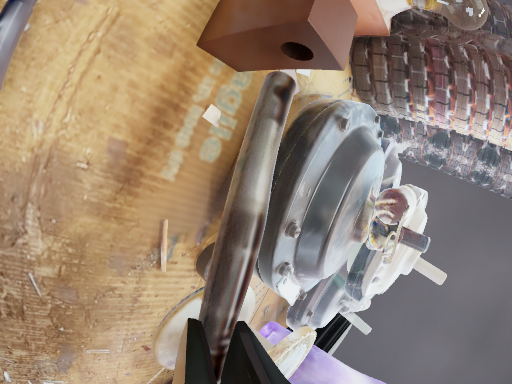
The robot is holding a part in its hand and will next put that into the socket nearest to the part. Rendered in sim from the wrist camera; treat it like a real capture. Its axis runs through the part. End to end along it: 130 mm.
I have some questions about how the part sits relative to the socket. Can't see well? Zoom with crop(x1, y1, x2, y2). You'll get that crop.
crop(180, 0, 370, 190)
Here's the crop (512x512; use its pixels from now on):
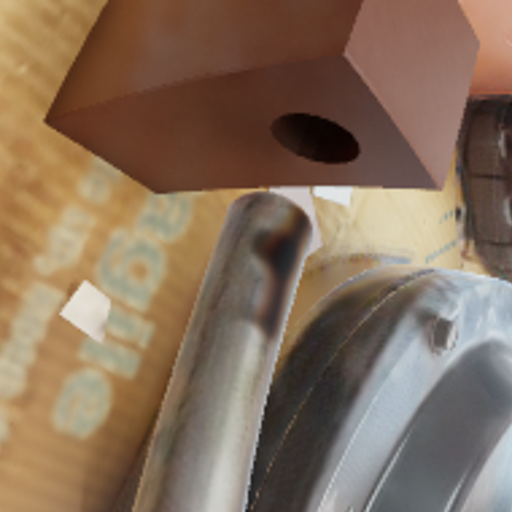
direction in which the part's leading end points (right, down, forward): [0.24, -0.96, 0.18]
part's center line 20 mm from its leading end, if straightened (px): (231, 324)
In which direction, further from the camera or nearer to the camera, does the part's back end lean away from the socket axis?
nearer
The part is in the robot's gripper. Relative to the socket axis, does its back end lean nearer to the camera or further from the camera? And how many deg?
nearer, 16.4°
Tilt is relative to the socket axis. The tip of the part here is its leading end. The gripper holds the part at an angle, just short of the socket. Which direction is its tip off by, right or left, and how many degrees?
Left, 4.3 degrees
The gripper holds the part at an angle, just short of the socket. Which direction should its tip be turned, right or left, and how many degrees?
Right, 4.3 degrees
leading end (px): (271, 211)
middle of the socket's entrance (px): (315, 139)
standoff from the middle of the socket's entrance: 15.8 mm
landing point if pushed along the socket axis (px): (300, 133)
